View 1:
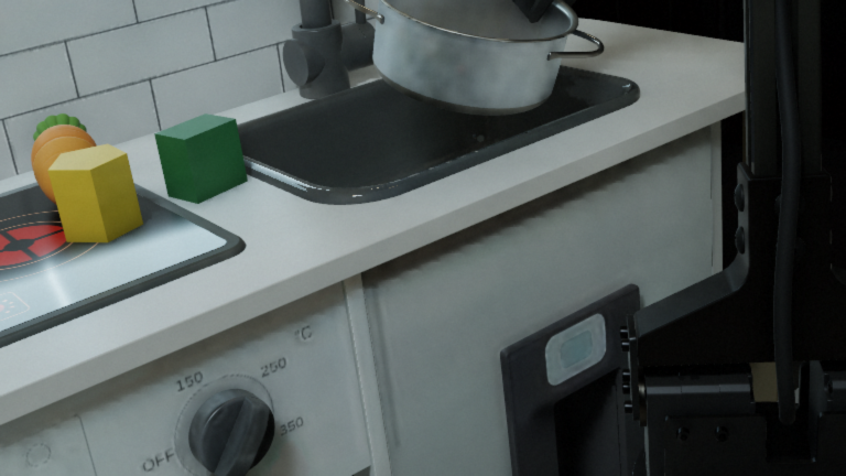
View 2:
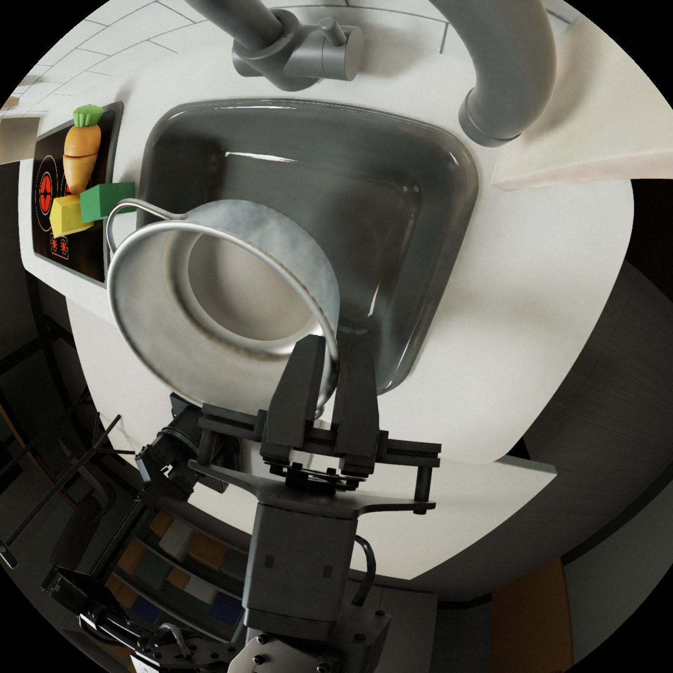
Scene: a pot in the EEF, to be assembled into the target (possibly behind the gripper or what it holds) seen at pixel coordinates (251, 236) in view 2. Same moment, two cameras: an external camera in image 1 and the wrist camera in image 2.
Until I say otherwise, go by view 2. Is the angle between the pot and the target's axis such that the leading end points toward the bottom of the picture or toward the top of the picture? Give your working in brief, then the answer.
Leading end at x=247, y=287
50 mm back along its center line: x=208, y=347
If it were straight, that would be at x=192, y=319
The difference has a component of 32.4 px toward the bottom of the picture
At about 2.18 px/mm, that's 32.4 / 2.18 = 14.9 mm
Its back end leans asin(14.9 / 50) = 17° that way, so its leading end points toward the top of the picture
So: Up
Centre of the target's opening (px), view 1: x=422, y=111
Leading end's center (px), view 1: x=460, y=82
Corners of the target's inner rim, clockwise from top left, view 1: x=201, y=137, x=473, y=50, x=646, y=85, x=349, y=198
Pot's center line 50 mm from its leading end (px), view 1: x=475, y=4
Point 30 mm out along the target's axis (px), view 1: x=416, y=65
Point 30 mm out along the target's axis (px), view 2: x=224, y=243
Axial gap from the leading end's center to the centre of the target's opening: 19.7 mm
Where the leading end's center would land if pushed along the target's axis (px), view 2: x=262, y=279
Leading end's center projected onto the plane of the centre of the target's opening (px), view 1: x=464, y=113
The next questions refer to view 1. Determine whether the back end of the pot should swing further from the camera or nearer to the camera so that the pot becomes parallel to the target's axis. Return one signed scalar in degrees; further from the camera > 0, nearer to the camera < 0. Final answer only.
7
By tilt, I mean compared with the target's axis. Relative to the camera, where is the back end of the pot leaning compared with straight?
Toward the camera
